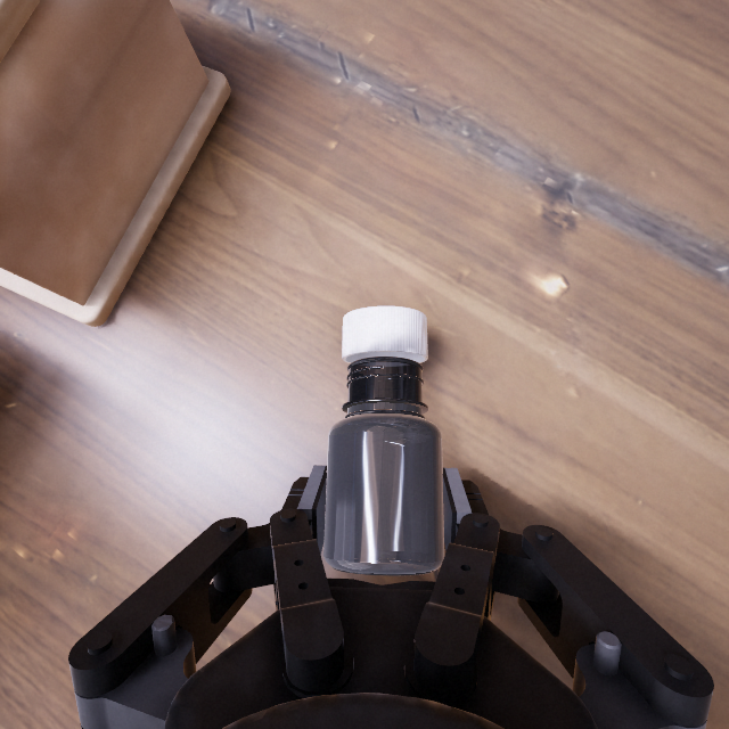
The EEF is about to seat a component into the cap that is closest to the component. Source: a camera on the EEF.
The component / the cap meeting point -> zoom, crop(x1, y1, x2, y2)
crop(210, 180, 600, 570)
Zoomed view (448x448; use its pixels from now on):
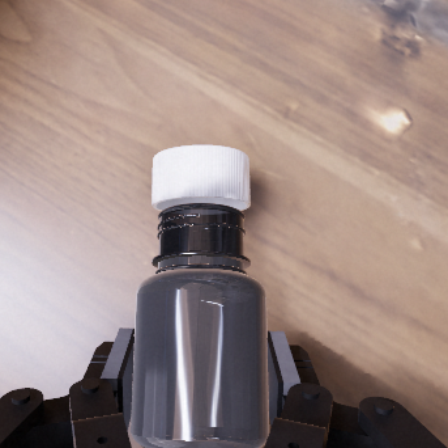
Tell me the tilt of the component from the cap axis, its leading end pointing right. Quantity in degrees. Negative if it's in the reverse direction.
1
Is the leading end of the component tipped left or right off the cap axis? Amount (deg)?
Right, 1 deg
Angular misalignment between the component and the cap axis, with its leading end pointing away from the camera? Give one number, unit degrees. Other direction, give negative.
6
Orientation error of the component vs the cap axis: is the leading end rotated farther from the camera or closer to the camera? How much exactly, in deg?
Farther, 6 deg
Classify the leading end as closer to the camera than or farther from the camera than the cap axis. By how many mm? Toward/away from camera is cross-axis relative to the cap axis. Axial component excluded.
Can't tell exactly from this view: probably between 7 mm closer and 4 mm farther. I'd look again from closer, or from another side.
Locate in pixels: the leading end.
(201, 215)
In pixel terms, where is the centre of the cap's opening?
(200, 206)
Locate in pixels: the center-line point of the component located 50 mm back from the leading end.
(200, 352)
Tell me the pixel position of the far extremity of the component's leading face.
(201, 226)
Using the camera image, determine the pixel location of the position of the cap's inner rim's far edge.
(201, 214)
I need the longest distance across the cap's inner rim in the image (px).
90 px
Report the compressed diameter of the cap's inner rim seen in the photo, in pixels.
17 px
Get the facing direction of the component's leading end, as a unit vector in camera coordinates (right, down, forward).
[0.02, -0.96, 0.29]
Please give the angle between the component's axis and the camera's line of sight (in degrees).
73 deg
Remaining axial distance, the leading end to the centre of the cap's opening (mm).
3 mm
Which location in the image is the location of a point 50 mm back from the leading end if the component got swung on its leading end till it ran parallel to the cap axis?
(201, 352)
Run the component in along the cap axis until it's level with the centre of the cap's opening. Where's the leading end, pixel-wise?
(201, 207)
